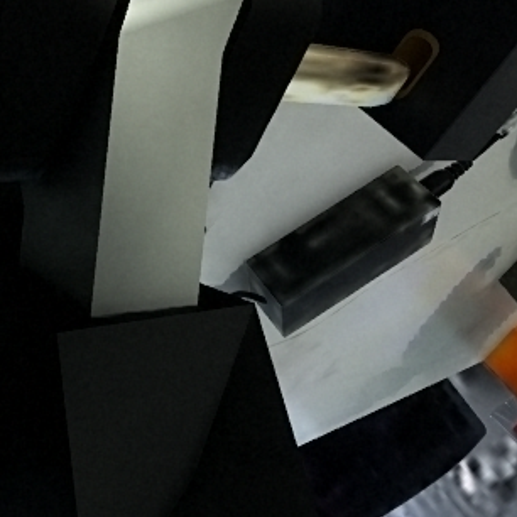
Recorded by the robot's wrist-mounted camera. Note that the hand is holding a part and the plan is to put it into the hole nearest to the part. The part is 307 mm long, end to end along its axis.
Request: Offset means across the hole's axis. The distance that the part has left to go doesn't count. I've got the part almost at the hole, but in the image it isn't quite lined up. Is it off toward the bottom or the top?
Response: bottom
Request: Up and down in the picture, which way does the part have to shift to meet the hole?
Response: Up
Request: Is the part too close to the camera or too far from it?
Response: Too far
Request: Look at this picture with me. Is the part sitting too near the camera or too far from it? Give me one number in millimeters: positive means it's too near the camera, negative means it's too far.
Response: -2.5 mm
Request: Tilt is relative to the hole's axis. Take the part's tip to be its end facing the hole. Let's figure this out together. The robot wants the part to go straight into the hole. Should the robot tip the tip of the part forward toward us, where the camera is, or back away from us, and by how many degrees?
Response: Back away from us, 4 degrees.
